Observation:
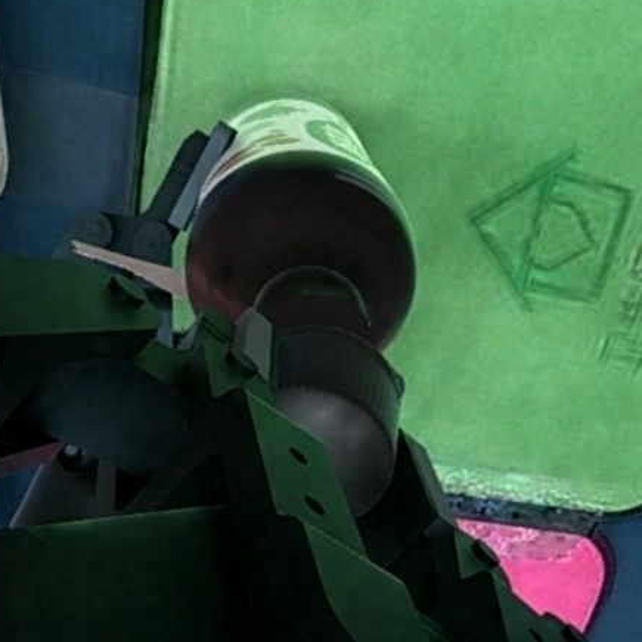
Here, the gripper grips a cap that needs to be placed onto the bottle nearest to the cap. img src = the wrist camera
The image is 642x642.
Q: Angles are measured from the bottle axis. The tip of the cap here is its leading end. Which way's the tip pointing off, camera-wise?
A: Toward the camera.
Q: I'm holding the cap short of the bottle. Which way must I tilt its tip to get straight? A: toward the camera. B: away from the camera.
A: B
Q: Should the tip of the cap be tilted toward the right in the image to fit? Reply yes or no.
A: no
